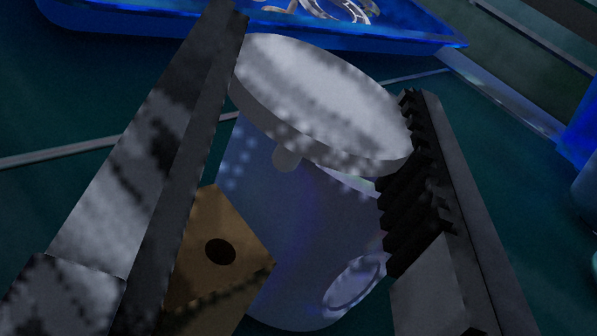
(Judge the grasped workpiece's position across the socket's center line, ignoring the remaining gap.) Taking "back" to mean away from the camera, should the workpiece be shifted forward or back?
back

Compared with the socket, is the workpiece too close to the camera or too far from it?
Too close

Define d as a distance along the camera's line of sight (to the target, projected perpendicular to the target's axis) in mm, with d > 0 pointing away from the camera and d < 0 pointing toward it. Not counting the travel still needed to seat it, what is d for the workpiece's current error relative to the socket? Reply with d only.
-3.1

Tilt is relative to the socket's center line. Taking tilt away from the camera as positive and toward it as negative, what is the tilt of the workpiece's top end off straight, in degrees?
+2°

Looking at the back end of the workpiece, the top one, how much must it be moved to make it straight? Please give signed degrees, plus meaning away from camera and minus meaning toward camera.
-2°

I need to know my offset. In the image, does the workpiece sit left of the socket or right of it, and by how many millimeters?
Right of it, 2.2 mm

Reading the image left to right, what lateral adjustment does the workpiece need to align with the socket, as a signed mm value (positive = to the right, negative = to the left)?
-2.2 mm

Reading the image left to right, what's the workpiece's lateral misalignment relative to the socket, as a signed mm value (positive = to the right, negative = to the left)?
+2.2 mm
